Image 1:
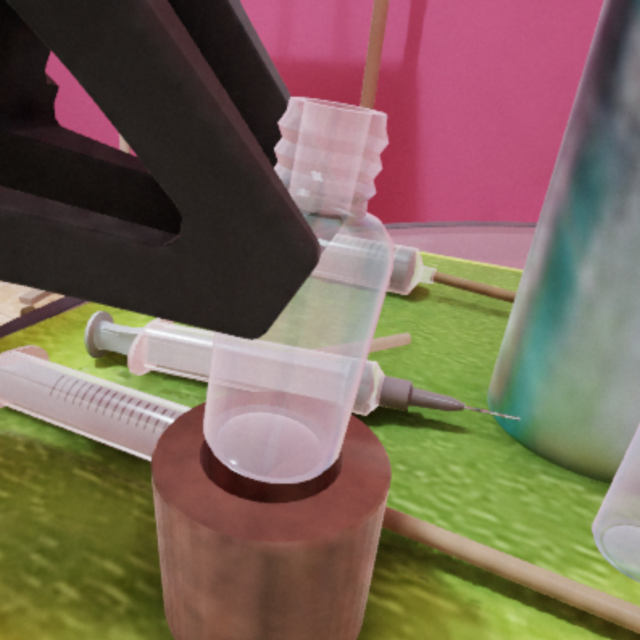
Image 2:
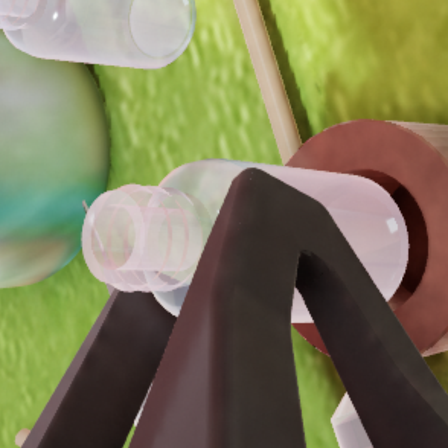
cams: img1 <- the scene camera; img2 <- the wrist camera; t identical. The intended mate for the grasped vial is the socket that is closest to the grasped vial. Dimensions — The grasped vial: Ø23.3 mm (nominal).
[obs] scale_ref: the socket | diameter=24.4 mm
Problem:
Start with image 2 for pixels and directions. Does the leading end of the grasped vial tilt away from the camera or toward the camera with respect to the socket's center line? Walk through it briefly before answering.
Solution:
Leading end at (355, 248)
50 mm back along its center line: (124, 237)
If it were straight, that would be at (149, 269)
The difference has a component of 24.5 px away from the camera
At about 5.9 px/mm, that's 24.5 / 5.9 = 4.2 mm
Its tail end leans asin(4.2 / 50) = 5° that way, so its leading end points toward the camera
Answer: toward
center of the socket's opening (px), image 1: (271, 453)
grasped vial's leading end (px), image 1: (270, 442)
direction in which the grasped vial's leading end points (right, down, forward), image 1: [-0.15, 0.84, 0.52]
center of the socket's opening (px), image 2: (362, 243)
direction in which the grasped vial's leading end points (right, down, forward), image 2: [0.61, 0.08, 0.79]
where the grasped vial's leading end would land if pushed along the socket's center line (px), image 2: (360, 247)
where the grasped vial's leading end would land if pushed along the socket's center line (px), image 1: (270, 450)
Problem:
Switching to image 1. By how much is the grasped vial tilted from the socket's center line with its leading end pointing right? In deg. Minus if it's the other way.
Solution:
-7
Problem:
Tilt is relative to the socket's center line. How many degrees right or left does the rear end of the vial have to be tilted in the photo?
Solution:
7° left.
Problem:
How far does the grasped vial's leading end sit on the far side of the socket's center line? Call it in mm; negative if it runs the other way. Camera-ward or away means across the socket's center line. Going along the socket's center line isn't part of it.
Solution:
0.7
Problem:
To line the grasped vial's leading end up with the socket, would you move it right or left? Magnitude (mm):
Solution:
right, 0.2 mm
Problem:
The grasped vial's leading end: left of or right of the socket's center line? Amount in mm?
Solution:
left, 0.2 mm
